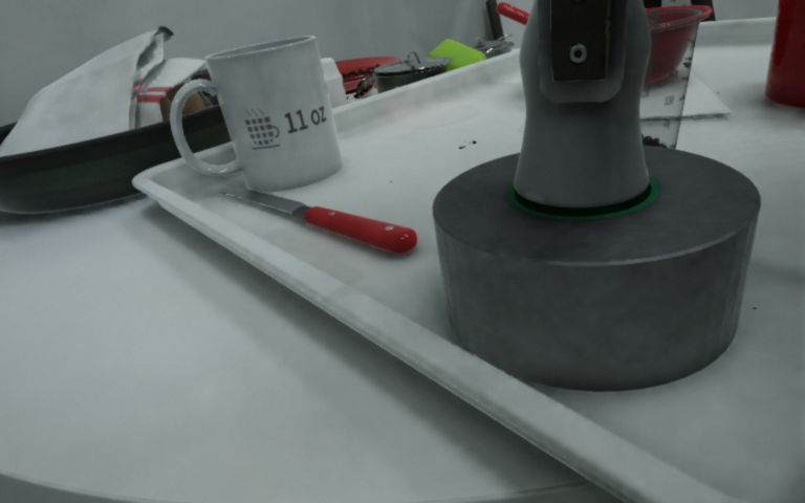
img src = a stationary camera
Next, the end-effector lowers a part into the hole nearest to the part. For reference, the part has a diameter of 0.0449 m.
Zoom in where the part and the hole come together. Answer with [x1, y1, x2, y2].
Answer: [490, 60, 720, 290]
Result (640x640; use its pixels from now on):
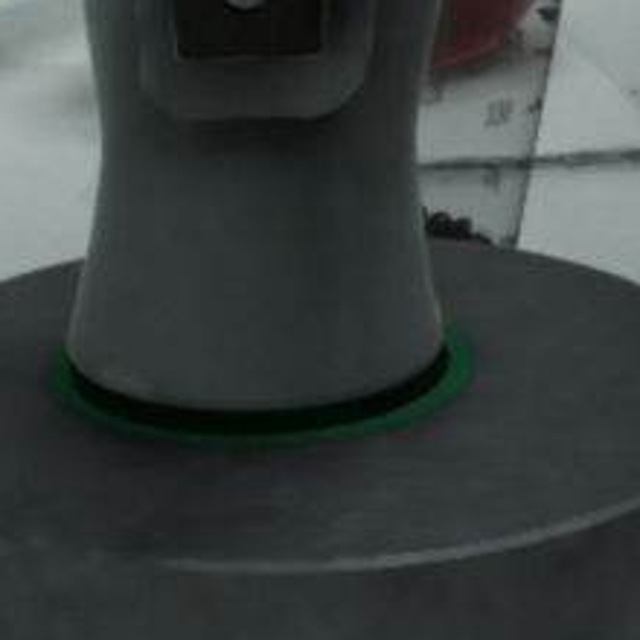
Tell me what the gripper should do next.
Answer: Move the part 1 mm further from the camera. Then push it straight in.
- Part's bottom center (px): (247, 340)
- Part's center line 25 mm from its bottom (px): (253, 144)
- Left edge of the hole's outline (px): (69, 365)
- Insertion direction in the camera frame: [0.16, 0.88, 0.46]
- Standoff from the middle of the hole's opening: 3 mm
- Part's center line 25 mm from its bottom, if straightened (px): (248, 144)
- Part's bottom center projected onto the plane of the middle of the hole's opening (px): (247, 361)
